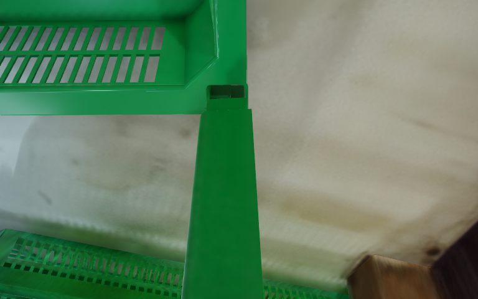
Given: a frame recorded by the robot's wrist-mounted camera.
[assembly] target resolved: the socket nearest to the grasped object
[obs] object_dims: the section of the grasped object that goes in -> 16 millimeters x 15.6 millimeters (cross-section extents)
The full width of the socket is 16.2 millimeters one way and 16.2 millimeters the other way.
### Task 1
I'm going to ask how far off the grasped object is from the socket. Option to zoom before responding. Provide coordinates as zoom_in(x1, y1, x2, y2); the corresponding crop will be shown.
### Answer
zoom_in(130, 50, 330, 250)
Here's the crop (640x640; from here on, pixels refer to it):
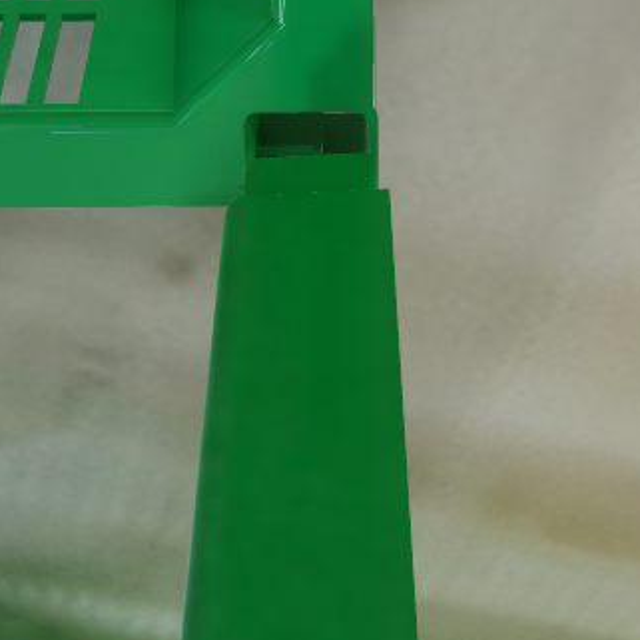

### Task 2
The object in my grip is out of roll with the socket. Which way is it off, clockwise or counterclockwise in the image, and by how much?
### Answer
Counterclockwise, by 2.5°.

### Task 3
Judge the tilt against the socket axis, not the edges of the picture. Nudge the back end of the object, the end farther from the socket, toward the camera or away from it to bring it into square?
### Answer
Away from it

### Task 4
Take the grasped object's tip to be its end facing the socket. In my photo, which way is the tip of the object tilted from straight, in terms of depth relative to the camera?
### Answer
Away from the camera

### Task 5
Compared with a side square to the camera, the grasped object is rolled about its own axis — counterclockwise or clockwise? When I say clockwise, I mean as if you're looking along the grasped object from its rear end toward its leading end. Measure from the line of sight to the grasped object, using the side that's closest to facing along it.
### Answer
counterclockwise

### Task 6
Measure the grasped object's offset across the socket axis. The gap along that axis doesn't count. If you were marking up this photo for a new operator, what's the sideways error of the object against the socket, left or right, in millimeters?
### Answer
Right, 0.9 mm

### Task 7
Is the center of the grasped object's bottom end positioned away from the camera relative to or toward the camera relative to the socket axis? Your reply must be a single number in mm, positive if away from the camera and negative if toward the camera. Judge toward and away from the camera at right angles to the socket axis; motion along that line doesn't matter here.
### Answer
-4.5

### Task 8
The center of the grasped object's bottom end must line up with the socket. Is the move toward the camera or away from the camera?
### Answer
away

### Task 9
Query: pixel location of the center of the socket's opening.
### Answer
(307, 164)

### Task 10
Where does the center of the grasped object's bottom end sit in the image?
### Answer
(312, 209)

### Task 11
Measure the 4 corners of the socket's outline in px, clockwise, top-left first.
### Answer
(243, 113), (367, 112), (367, 213), (250, 214)

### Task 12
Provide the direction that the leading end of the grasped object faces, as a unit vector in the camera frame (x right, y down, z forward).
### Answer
[-0.01, -0.61, 0.80]

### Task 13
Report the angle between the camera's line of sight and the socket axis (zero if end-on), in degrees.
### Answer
33.9 degrees

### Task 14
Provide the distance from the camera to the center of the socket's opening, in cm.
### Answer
19.4 cm

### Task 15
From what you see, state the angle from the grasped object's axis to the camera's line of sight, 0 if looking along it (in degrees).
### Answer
32.9 degrees

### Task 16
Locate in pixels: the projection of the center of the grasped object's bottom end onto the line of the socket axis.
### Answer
(303, 238)

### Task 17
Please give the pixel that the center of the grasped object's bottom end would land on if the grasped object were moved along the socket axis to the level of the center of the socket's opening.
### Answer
(315, 136)
